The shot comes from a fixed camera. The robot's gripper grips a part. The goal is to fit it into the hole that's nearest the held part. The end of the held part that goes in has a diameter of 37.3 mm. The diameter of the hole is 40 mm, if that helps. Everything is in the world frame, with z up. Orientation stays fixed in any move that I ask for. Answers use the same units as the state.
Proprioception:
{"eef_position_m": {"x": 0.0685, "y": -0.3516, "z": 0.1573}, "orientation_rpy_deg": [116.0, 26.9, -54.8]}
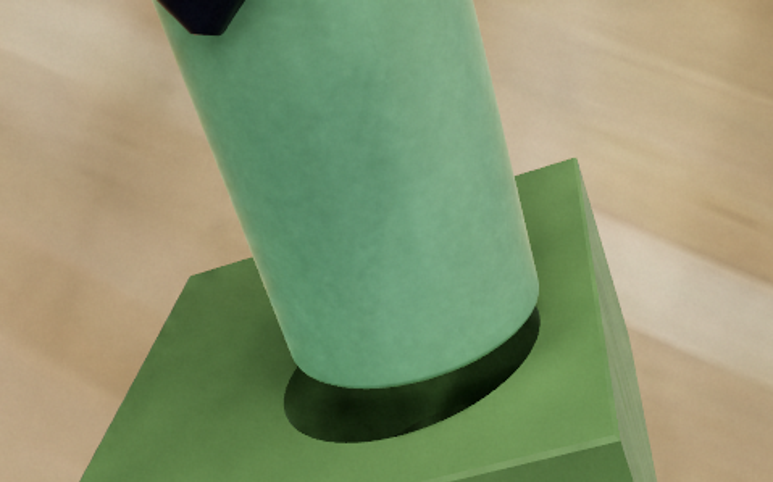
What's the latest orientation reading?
[116.0, 26.9, -54.8]
